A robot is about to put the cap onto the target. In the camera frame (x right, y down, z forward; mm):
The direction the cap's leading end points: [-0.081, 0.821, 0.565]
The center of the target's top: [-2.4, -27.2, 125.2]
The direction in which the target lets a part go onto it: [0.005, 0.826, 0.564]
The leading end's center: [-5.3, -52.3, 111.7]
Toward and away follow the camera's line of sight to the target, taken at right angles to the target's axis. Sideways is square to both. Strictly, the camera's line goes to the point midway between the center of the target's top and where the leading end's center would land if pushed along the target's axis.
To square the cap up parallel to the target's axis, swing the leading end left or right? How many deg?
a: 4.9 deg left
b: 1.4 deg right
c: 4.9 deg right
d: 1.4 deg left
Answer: c

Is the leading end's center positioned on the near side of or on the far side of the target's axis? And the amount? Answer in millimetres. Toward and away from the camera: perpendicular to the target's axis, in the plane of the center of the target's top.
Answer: 3.1 mm to the far side

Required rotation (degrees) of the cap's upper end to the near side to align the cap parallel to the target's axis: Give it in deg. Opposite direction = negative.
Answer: -0.4

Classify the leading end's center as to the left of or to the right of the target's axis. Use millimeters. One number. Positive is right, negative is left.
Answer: -2.7
